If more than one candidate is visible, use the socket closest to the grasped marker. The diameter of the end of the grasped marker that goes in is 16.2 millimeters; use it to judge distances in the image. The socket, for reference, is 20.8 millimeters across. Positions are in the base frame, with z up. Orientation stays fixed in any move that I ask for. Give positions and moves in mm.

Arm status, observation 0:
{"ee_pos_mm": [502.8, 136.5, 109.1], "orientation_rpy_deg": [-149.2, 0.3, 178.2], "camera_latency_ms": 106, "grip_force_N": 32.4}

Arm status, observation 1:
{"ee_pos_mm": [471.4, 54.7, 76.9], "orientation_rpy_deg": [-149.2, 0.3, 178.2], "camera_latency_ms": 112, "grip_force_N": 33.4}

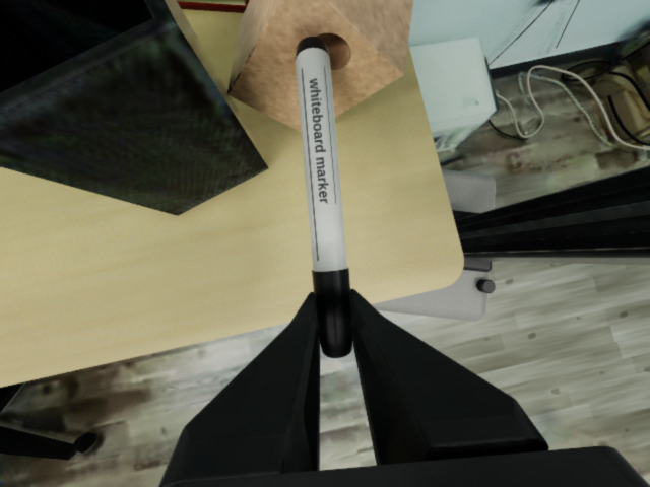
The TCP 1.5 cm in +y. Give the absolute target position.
[471.4, 69.7, 76.9]

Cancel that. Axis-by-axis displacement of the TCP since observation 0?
[-31.4, -81.8, -32.2]
